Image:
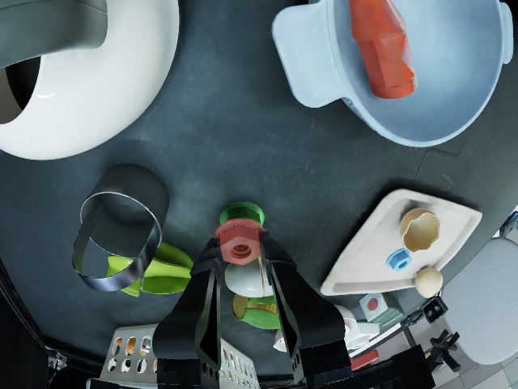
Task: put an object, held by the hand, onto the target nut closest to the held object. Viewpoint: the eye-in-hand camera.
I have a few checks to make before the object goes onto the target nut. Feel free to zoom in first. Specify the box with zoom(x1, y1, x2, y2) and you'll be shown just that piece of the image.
zoom(180, 160, 280, 260)
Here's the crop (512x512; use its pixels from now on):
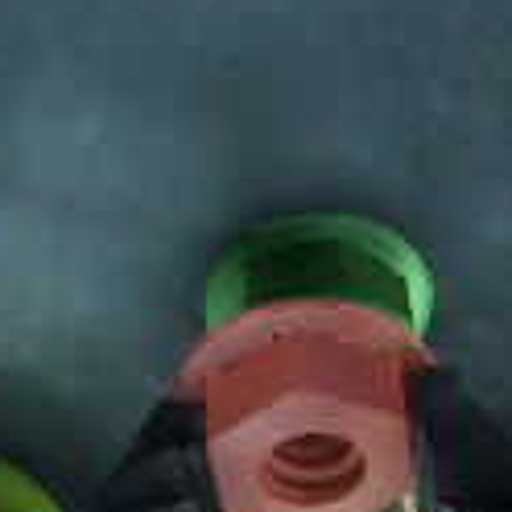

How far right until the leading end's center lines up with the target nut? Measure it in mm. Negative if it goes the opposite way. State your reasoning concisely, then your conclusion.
Leading end at [305, 394], target nut at [325, 358]
Gap along the axis ≈ 13.7 mm
Pushed straight on, it lands at [297, 322]
Its miss has a component of 23.5 px left
Scale that way ≈ 7.25 px/mm
Offset = 23.5 / 7.25 = 3.2 mm
Answer: 3.2

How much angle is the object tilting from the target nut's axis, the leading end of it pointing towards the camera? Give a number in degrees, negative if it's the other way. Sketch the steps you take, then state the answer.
Leading end at [305, 394]
10 mm back along its center line: [310, 452]
If it were straight, that would be at [311, 452]
The difference has a component of 0.5 px closer to the camera
At about 5.45 px/mm, that's 0.5 / 5.45 = 0.1 mm
Its rear end leans asin(0.1 / 10) = 1° that way, so its leading end points farther from the camera
Answer: -1

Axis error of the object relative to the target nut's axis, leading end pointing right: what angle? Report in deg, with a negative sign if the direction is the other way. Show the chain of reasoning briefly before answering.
Leading end at [305, 394]
10 mm back along its center line: [310, 452]
If it were straight, that would be at [311, 452]
The difference has a component of 0.6 px left
At about 8.21 px/mm, that's 0.6 / 8.21 = 0.1 mm
Its rear end leans asin(0.1 / 10) = 1° that way, so its leading end points right
Answer: 1

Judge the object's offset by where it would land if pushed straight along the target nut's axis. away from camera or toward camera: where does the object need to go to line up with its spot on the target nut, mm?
away from camera, 7.4 mm

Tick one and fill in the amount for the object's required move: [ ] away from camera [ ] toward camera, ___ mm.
Away from camera, 7.4 mm
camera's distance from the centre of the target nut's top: 17.3 cm
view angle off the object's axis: 45 degrees
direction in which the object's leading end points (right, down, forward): [-0.13, -0.57, 0.81]
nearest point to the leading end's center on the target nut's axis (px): [334, 430]
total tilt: 1 degree
